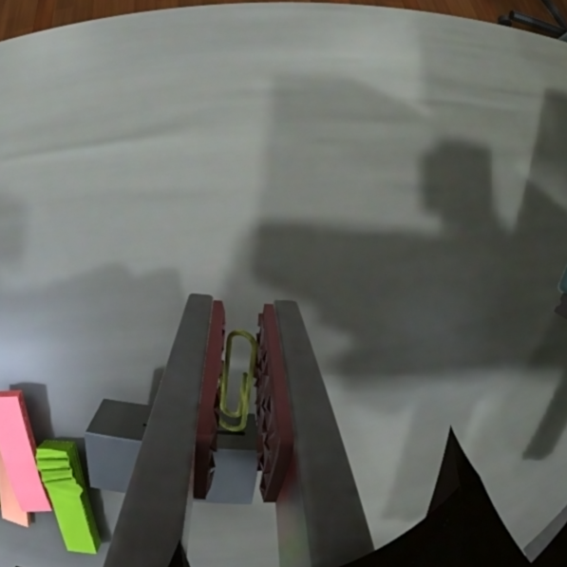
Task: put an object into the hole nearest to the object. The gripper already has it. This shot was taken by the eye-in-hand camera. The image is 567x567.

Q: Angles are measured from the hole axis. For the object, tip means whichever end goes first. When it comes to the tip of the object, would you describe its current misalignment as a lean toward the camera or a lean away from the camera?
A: Away
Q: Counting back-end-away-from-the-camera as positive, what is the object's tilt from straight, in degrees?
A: -14.3 degrees
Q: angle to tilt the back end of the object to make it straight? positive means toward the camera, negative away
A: -14.3°
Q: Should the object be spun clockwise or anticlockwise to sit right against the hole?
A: anticlockwise
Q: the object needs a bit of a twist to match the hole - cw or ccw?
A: ccw
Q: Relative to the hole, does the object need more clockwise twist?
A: No.
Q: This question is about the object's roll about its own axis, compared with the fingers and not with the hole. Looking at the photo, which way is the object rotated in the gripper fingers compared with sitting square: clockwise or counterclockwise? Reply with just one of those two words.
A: clockwise
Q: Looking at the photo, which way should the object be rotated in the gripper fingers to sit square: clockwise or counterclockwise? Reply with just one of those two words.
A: counterclockwise
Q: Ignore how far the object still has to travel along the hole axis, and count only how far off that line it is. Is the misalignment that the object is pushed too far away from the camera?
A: No
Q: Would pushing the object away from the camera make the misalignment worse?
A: No
